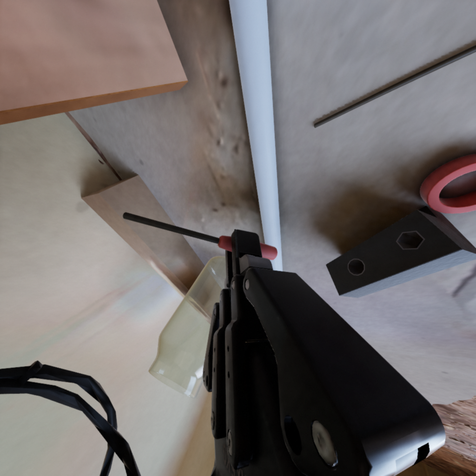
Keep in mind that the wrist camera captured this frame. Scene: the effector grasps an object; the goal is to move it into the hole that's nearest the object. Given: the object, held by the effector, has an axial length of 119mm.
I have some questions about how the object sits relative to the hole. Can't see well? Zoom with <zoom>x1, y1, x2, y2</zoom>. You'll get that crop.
<zoom>210, 150, 390, 330</zoom>
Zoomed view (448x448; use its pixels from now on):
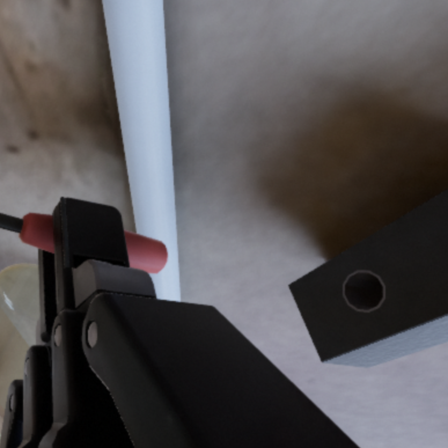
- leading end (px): (161, 258)
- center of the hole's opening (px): (363, 290)
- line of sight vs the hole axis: 35°
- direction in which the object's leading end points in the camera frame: [0.93, 0.25, 0.26]
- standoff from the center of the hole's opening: 115.1 mm
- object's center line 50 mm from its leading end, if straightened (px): (24, 233)
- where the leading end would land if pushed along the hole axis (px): (388, 301)

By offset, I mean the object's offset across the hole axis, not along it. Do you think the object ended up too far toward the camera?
Yes

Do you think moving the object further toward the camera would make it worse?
Yes

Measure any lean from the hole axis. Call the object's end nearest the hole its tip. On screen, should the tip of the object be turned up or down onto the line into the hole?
up
